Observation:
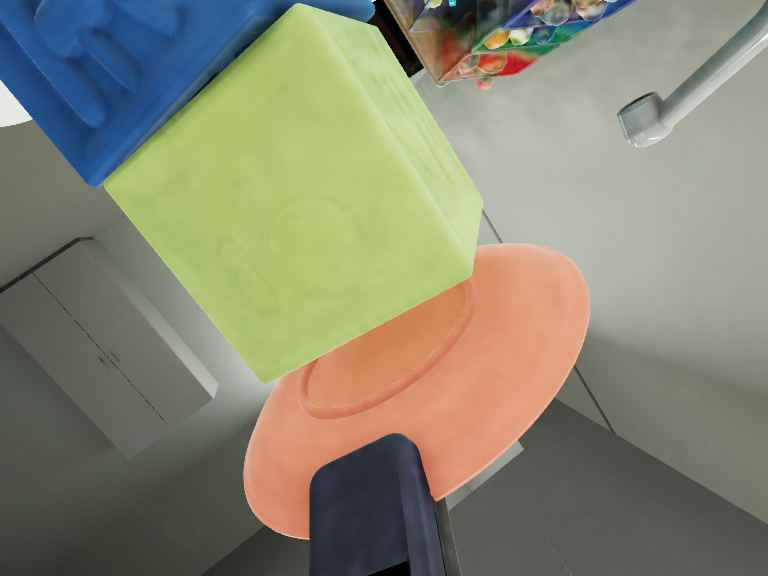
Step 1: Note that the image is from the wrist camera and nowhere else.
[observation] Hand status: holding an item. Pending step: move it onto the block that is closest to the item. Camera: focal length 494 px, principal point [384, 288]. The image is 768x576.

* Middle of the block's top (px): [386, 286]
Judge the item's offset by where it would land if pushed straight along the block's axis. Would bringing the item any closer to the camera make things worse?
No
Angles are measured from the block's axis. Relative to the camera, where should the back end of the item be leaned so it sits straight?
Toward the camera
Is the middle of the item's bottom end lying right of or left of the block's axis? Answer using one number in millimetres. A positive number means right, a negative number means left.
-8.0
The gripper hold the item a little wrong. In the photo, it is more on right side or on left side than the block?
Left side
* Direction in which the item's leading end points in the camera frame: [-0.54, -0.77, -0.34]
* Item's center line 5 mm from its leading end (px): [391, 348]
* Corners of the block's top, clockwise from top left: [335, 290], [485, 202], [476, 277], [261, 389]
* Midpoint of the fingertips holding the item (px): [374, 461]
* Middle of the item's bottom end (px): [380, 333]
